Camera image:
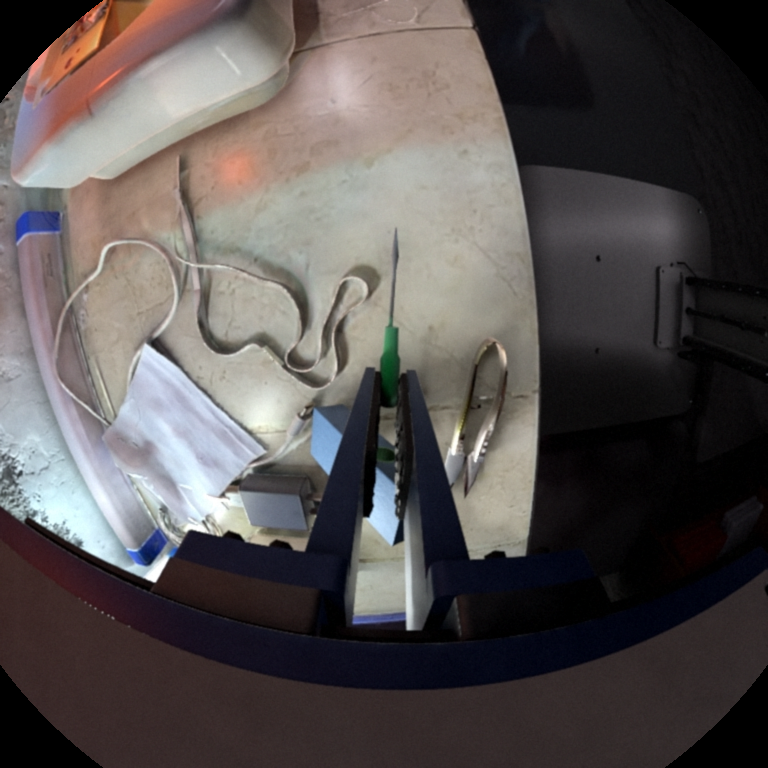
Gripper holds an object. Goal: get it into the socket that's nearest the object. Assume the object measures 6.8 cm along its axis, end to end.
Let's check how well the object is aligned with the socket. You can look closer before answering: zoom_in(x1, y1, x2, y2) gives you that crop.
zoom_in(260, 290, 480, 510)
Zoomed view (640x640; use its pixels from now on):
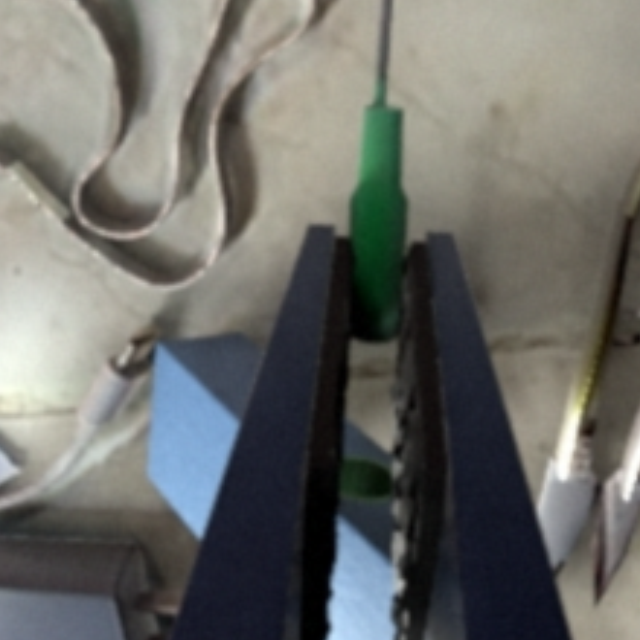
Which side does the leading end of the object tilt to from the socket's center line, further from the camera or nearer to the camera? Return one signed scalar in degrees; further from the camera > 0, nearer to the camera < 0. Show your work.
If it were straight, the object would be seen about 67° from end-on
It's seen about 68° from end-on
Its rear end leans 68 - 67 = 1° further from the camera, so its leading end points nearer to the camera
Answer: -1
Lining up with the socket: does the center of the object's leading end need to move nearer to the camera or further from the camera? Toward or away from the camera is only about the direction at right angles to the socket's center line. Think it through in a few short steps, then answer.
Leading end at (372, 336), socket at (361, 478)
Gap along the axis ≈ 26.0 mm
Pushed straight in, it lands at (344, 495)
Its miss has a component of 20.3 px nearer to the camera
Scale that way ≈ 3.5 px/mm
Offset = 20.3 / 3.5 = 5.8 mm
Answer: Further
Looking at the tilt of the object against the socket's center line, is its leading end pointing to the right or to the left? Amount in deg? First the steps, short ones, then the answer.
Leading end at (372, 336)
30 mm back along its center line: (383, 116)
If it were straight, that would be at (410, 120)
The difference has a component of 27.2 px to the left
At about 7.88 px/mm, that's 27.2 / 7.88 = 3.5 mm
Its rear end leans asin(3.5 / 30) = 7° that way, so its leading end points to the right
Answer: 7 degrees right
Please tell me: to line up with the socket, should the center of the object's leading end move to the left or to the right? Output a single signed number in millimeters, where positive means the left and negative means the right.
-2.1
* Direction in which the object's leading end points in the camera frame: [-0.04, 0.95, 0.31]
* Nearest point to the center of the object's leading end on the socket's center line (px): (390, 323)
